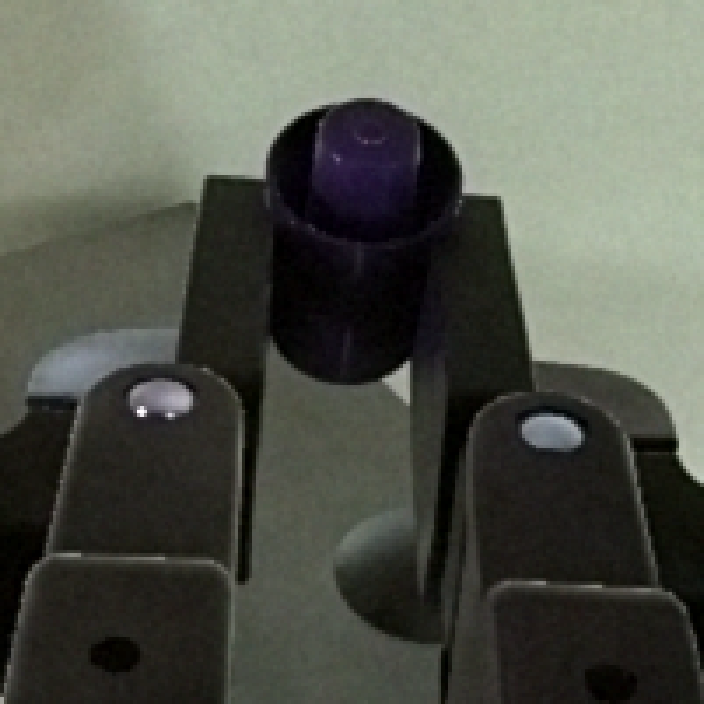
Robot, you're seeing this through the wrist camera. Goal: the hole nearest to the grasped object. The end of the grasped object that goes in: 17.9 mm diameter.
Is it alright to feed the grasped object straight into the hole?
No. Tilt the grasped object's tail end 17° farther from the camera, pivoting on its leading end. Shift the grasped object 13 mm right and 4 mm closer to the camera. Then push it straight in.
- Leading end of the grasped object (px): [344, 323]
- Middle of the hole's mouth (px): [429, 574]
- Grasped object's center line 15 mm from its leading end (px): [356, 231]
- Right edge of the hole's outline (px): [523, 587]
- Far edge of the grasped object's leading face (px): [355, 263]
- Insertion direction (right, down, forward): [-0.13, 0.77, 0.63]
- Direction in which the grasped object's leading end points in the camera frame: [-0.13, 0.55, 0.83]
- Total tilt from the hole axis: 17°
